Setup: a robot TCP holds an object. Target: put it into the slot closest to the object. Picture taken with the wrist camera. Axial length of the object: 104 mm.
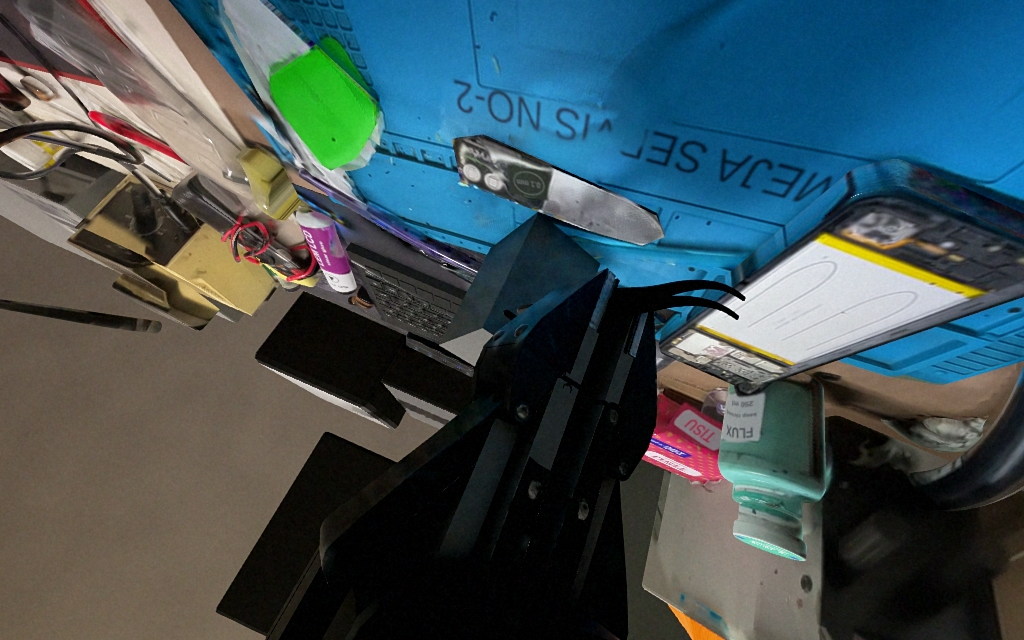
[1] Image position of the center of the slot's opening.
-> [512, 317]
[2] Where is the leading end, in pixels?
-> [521, 313]
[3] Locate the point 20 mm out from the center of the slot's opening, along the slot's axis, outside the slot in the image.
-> [534, 308]
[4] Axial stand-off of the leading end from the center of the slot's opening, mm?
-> 10.7 mm
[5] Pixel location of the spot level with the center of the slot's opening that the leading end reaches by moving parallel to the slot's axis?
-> [510, 317]
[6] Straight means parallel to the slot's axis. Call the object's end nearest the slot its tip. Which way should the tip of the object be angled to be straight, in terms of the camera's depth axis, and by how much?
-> Toward the camera, 8°
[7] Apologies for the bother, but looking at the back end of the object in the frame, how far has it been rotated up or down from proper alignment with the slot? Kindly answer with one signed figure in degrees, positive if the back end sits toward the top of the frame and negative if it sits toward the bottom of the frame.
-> -7°
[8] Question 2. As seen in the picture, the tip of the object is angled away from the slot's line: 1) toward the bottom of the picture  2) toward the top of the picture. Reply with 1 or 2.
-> 2
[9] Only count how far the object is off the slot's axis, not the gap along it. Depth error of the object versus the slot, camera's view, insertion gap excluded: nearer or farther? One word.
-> nearer
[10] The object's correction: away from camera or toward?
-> Away from the camera.
